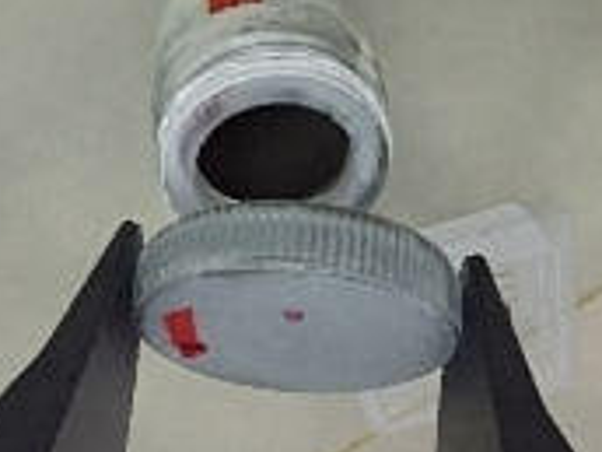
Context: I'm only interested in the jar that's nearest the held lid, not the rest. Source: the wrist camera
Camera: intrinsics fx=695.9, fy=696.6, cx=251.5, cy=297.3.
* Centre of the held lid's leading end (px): x=296, y=285
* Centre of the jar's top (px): x=275, y=176
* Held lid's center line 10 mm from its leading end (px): x=291, y=341
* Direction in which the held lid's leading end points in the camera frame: [0.10, -0.90, 0.43]
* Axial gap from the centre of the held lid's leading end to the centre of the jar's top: 29.1 mm
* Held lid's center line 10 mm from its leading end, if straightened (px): x=302, y=331
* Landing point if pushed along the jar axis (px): x=280, y=177

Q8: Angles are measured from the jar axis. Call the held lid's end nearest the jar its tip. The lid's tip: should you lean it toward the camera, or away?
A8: away

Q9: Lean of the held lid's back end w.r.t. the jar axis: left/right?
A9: Left

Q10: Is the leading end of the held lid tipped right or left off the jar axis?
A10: Right
